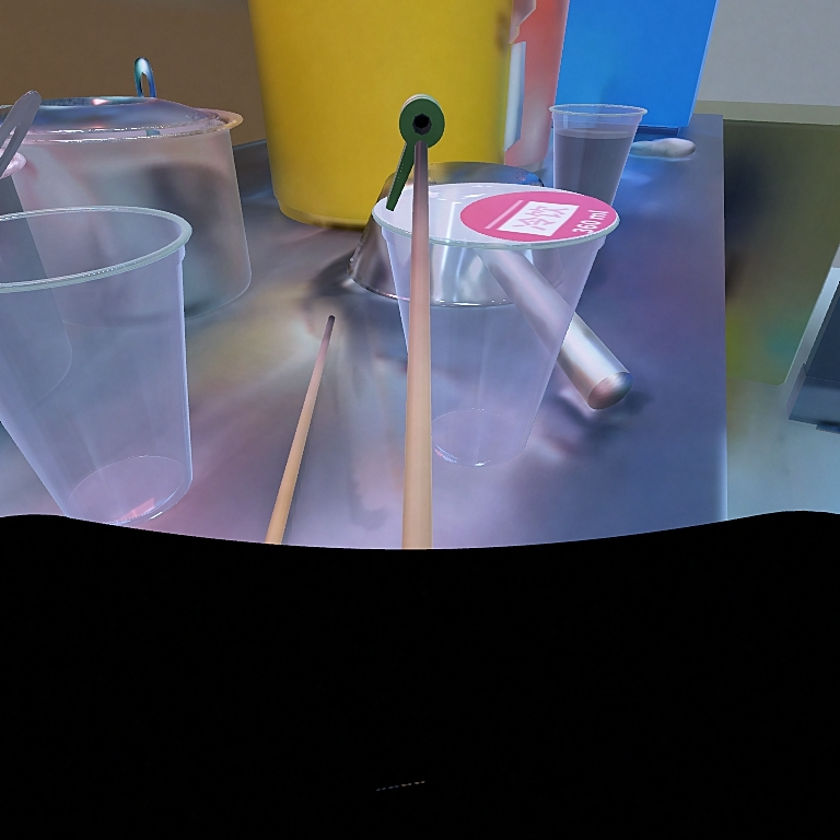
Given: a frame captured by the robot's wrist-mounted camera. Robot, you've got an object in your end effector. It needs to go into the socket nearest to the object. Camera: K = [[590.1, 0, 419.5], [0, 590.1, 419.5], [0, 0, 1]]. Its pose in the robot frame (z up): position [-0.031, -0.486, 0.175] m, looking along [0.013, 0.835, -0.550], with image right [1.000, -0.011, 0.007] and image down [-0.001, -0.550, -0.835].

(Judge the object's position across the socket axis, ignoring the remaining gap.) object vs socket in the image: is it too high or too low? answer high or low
low

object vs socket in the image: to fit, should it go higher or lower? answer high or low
high

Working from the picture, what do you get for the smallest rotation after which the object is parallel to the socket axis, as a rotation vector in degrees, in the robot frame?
[-20, 0, 1]

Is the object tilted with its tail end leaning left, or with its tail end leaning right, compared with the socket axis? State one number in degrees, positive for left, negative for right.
1

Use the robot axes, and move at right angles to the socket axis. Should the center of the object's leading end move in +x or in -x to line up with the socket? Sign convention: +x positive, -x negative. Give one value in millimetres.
0.4

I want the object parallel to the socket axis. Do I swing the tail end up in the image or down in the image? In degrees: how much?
up, 20°

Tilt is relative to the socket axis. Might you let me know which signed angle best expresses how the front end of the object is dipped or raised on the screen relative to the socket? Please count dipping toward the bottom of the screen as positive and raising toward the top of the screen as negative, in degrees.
-20°

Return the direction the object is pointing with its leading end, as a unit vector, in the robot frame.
[0.01, 0.94, 0.33]
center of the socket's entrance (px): (421, 124)
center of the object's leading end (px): (421, 146)
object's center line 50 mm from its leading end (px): (420, 230)
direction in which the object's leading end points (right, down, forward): [0.01, -0.80, 0.60]
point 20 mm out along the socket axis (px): (422, 132)

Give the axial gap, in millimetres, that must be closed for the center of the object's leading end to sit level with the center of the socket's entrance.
Unclear when looking along the axis: about 8 to 34 mm. A look from the side would help.
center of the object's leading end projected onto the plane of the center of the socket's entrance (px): (420, 140)
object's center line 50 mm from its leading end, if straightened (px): (423, 174)
